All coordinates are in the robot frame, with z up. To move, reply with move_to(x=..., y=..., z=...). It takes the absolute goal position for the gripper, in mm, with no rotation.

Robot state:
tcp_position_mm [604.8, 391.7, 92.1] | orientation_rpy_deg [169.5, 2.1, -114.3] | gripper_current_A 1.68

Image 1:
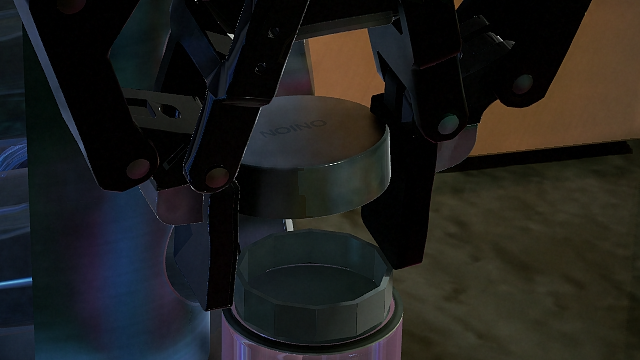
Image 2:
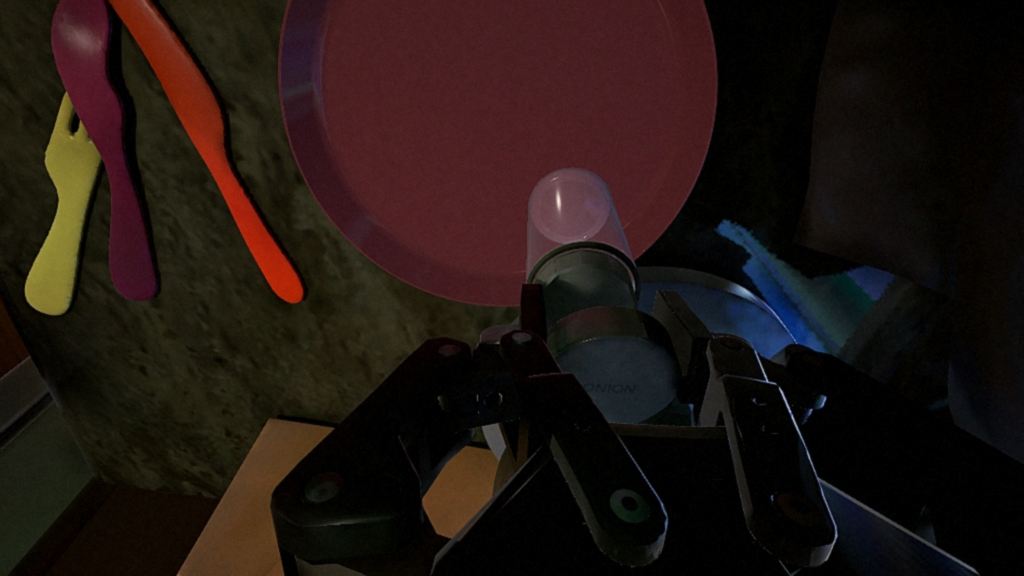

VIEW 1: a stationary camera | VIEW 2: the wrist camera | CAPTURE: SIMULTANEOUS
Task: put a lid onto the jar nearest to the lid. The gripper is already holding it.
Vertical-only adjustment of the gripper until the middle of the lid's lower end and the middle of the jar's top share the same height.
move_to(x=604.8, y=391.7, z=69.0)
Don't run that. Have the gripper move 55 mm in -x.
move_to(x=549.8, y=391.7, z=92.1)
